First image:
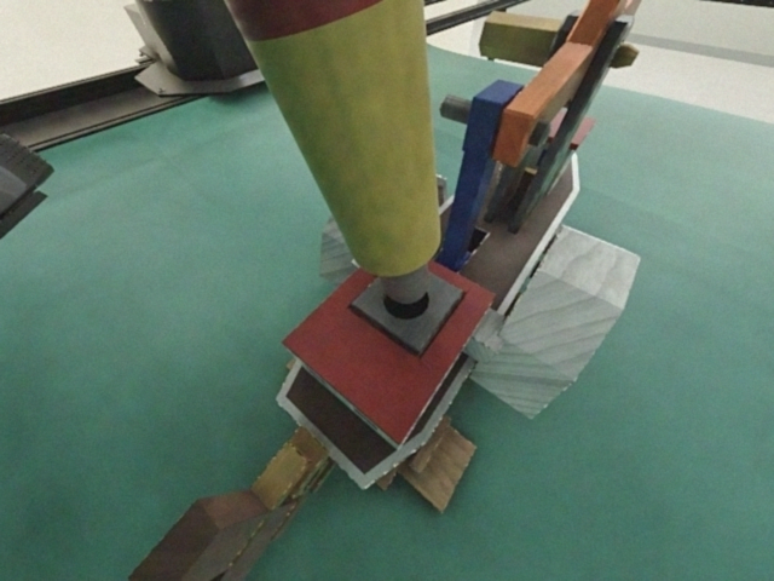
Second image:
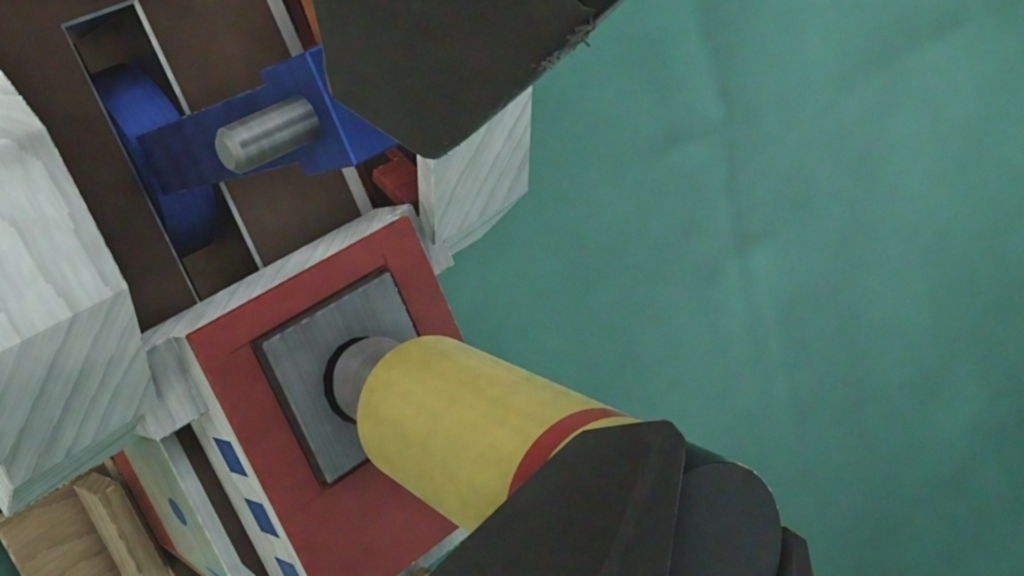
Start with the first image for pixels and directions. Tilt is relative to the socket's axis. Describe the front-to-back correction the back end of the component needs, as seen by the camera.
Leaning away from the camera

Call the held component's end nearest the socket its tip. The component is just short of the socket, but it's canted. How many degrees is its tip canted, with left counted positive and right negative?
-11.2°

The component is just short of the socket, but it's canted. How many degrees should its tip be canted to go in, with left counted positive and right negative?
+11.2°

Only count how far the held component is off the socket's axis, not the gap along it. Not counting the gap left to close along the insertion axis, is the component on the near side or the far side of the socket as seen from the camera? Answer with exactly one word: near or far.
far

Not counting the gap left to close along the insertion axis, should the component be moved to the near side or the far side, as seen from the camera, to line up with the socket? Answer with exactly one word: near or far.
near
